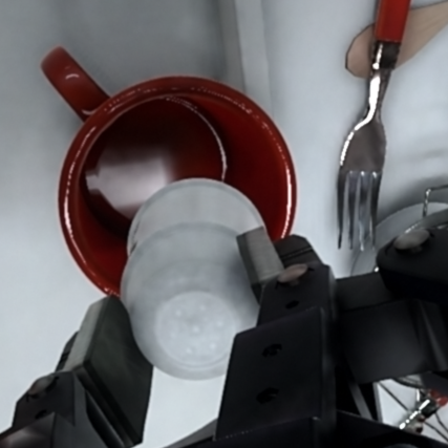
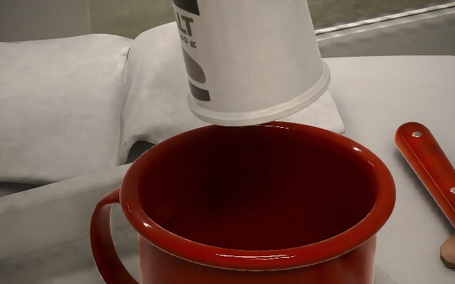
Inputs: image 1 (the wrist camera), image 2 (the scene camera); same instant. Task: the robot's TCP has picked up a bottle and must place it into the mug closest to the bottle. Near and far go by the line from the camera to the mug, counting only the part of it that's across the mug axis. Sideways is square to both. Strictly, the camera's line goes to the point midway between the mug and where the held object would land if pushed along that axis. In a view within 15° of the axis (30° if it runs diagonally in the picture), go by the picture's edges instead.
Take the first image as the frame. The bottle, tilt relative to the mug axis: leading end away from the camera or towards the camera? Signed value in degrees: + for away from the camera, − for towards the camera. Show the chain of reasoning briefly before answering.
Leading end at [198, 248]
50 mm back along its center line: [196, 299]
If it were straight, that would be at [230, 306]
The difference has a component of 22.6 px towards the camera
At about 3.6 px/mm, that's 22.6 / 3.6 = 6.3 mm
Its back end leans asin(6.3 / 50) = 7° that way, so its leading end points away from the camera
So: 7
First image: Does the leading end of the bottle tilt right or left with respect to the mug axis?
Right
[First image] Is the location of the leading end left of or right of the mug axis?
Left
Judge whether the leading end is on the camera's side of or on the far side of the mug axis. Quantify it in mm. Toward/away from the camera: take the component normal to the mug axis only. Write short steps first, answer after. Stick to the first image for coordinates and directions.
The first image: leading end at [198, 248], mug at [183, 206]
The second image: leading end at [259, 90], mug at [258, 182]
Let g be the gap along the axis, d the offset away from the first image's camera, and s the offset to the right in the first image
s ≈ -3.2 mm
In the first image it looks 14.0 mm out along the axis: 0.27 g + 0.96 d + 0.02 s = 14.0
In the second image it looks 29.0 mm out along the axis: 0.86 g - 0.35 d + 0.37 s = 29.0
Solving: g = 36.8 mm, d = 4.3 mm
So: 4.3 mm to the far side
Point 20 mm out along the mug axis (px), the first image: [191, 219]
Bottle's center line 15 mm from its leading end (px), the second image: [249, 48]
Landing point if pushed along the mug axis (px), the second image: [261, 190]
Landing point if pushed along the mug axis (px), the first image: [182, 220]
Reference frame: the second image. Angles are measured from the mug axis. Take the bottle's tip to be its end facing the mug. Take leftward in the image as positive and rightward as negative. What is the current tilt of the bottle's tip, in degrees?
-10°
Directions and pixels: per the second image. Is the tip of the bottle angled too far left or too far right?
Too far right
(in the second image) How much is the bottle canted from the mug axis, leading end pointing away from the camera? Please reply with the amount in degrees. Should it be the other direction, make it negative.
0
